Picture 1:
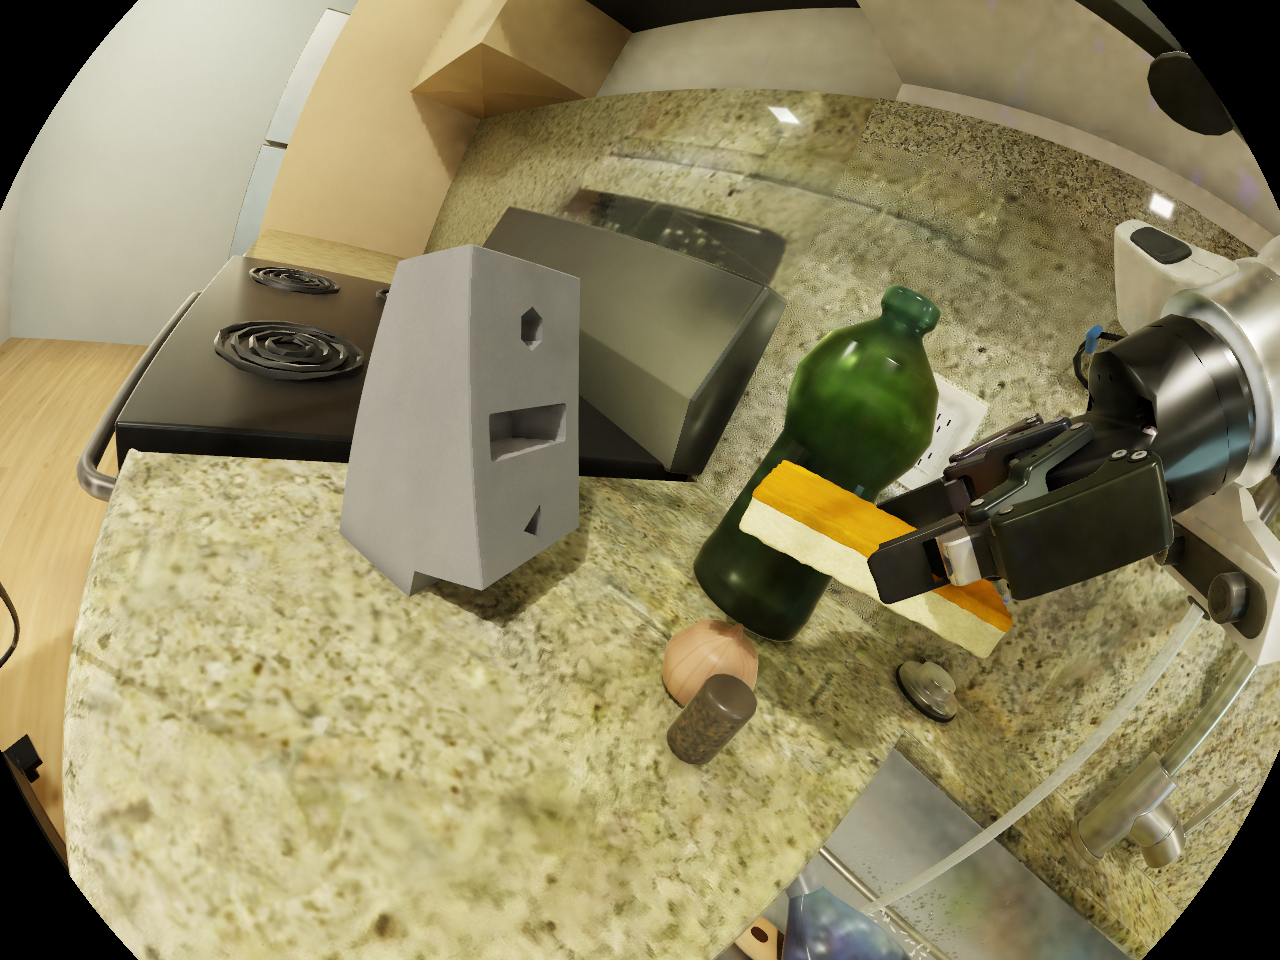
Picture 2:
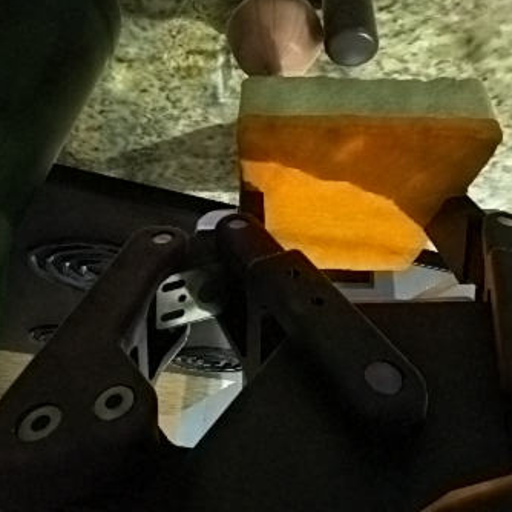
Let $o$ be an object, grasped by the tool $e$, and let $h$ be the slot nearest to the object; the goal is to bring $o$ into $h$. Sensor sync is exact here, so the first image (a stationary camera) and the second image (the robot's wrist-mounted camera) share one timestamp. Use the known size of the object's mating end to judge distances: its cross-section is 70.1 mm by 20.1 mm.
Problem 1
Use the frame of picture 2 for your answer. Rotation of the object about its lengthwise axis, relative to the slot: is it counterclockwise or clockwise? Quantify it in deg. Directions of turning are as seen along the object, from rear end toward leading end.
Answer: 0°
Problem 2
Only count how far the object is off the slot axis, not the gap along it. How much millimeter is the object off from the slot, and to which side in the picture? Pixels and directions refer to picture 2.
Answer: 5.6 mm to the right
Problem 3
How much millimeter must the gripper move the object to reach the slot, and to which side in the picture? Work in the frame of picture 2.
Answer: 5.6 mm to the left
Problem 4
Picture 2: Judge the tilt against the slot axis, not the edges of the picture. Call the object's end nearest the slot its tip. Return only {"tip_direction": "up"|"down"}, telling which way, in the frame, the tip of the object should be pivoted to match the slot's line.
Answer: {"tip_direction": "up"}
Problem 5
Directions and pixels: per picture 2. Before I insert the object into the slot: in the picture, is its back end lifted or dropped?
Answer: Lifted
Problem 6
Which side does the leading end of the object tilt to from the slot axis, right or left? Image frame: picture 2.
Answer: Left
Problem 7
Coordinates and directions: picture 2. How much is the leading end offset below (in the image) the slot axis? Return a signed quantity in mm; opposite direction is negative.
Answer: -17.0
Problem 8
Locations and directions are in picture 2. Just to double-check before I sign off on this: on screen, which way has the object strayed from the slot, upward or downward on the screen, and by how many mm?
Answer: Upward, 17.0 mm
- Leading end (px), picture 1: [762, 487]
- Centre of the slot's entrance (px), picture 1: [532, 429]
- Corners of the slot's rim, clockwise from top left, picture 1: [488, 414], [565, 402], [566, 440], [490, 463]
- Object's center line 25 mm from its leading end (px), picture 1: [813, 513]
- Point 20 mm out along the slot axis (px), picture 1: [565, 431]
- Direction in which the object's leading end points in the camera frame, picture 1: [-0.83, -0.45, 0.32]
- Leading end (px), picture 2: [328, 249]
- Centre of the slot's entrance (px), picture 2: [320, 269]
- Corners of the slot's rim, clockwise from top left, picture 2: [268, 252], [372, 252], [375, 288], [268, 287]
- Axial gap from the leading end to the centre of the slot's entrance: 118.8 mm
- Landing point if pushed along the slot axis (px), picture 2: [327, 243]
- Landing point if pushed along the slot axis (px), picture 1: [527, 463]
